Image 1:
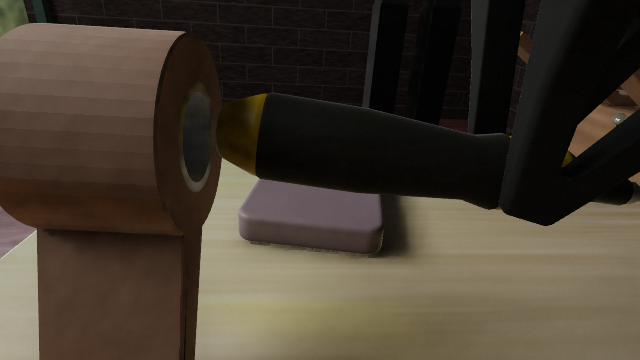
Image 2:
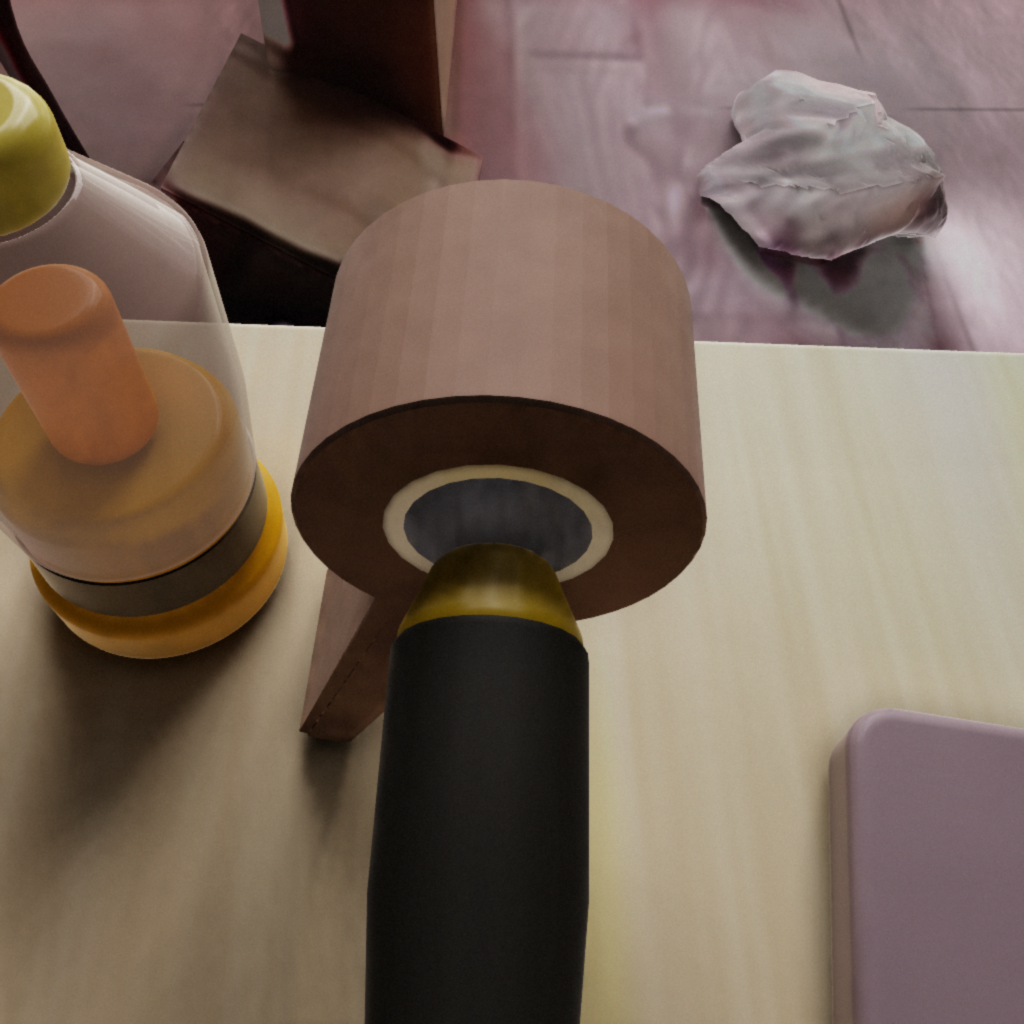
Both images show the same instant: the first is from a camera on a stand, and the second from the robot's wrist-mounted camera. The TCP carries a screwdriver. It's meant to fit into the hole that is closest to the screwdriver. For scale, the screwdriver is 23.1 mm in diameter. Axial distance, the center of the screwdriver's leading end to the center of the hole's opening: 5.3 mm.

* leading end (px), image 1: [217, 128]
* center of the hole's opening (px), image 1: [198, 137]
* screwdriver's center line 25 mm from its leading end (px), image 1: [310, 143]
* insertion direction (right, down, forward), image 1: [-1.00, -0.05, -0.02]
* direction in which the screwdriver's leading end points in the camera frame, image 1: [-0.99, -0.15, -0.08]
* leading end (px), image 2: [494, 556]
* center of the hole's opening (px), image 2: [497, 533]
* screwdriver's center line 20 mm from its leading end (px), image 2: [486, 717]
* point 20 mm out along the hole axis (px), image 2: [488, 677]
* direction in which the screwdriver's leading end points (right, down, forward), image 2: [0.04, -0.89, 0.45]
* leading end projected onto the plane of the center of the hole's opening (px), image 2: [496, 520]
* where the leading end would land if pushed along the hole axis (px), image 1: [197, 127]
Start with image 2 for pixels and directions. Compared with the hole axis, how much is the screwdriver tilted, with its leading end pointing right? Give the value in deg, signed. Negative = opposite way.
-1
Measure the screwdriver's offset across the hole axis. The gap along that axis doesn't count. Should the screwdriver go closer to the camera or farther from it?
Farther
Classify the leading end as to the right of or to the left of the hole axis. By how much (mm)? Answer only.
left, 0.3 mm
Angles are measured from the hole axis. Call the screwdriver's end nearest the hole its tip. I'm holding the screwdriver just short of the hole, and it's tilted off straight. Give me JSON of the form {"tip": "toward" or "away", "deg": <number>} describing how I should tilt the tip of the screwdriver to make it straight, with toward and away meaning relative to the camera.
{"tip": "away", "deg": 7}
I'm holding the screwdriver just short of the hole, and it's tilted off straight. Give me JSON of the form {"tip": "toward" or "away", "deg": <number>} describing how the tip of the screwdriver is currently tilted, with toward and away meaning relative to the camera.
{"tip": "toward", "deg": 7}
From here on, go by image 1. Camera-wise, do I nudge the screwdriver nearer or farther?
farther
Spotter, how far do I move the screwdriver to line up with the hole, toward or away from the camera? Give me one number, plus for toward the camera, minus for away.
-1.1 mm
